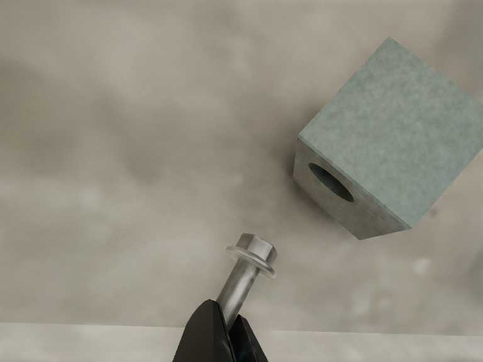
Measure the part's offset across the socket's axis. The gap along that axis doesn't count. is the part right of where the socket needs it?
no

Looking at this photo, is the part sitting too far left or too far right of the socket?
It's sitting too far left.

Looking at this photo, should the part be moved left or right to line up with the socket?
It should be moved right.

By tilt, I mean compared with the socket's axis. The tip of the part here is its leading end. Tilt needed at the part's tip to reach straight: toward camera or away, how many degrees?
Toward, 15°

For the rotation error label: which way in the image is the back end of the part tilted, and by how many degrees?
Right, 13°

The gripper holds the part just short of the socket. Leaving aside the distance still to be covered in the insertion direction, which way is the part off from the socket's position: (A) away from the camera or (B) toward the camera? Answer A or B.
B
